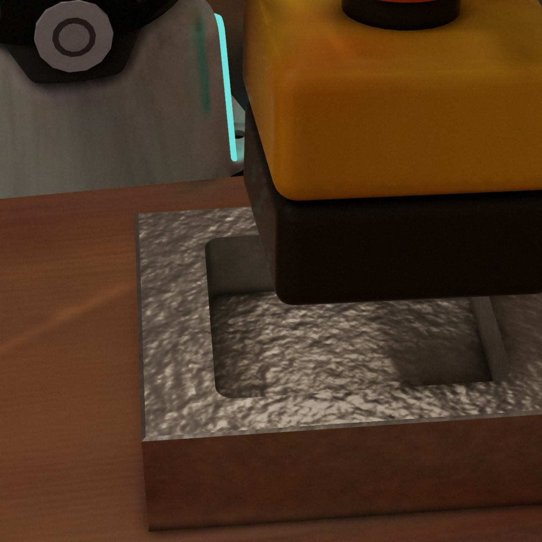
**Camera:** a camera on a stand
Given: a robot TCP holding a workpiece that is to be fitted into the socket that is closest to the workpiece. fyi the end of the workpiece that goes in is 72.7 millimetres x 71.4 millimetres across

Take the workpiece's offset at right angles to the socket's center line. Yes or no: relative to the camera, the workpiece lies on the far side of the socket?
No
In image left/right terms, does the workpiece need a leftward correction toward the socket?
Yes
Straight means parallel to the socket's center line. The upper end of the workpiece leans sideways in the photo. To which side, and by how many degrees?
Right, 3°
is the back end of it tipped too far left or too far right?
right
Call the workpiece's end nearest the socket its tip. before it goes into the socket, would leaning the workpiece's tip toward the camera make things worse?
yes
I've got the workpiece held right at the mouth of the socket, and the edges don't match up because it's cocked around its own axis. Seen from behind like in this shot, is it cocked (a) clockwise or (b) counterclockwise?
b
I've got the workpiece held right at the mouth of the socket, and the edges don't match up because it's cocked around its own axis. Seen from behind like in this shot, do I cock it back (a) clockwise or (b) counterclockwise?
a
